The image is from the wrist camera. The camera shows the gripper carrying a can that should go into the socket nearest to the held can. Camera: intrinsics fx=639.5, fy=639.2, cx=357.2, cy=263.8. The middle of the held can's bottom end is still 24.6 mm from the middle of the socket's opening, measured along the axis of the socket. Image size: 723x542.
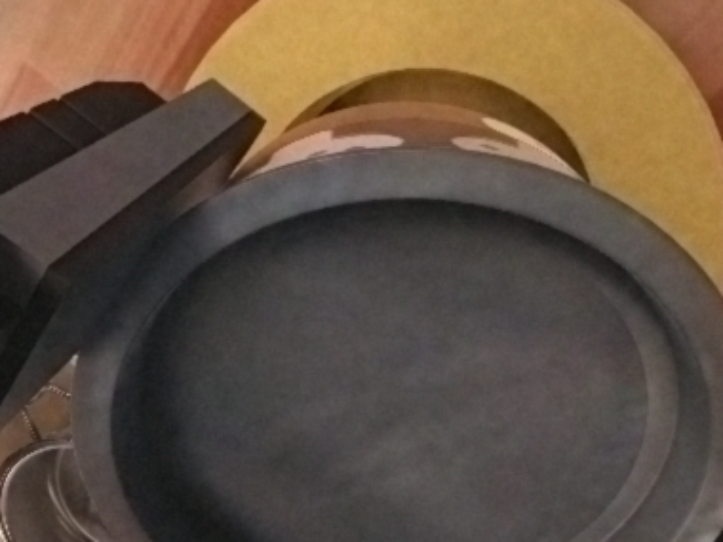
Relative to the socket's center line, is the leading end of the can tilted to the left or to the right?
left

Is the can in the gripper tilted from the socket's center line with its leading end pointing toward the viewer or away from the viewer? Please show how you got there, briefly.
Leading end at (400, 315)
30 mm back along its center line: (404, 470)
If it were straight, that would be at (357, 427)
The difference has a component of 25.3 px away from the viewer
At about 8.43 px/mm, that's 25.3 / 8.43 = 3.0 mm
Its tail end leans asin(3.0 / 30) = 6° that way, so its leading end points toward the viewer
So: toward

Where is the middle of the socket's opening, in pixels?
(416, 259)

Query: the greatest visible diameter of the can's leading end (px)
432

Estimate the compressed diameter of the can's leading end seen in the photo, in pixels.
372

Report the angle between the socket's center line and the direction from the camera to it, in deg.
18

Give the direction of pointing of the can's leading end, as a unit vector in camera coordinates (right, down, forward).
[0.05, -0.45, 0.89]

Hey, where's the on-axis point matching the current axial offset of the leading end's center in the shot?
(396, 309)

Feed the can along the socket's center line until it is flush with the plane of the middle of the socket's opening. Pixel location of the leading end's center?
(420, 264)
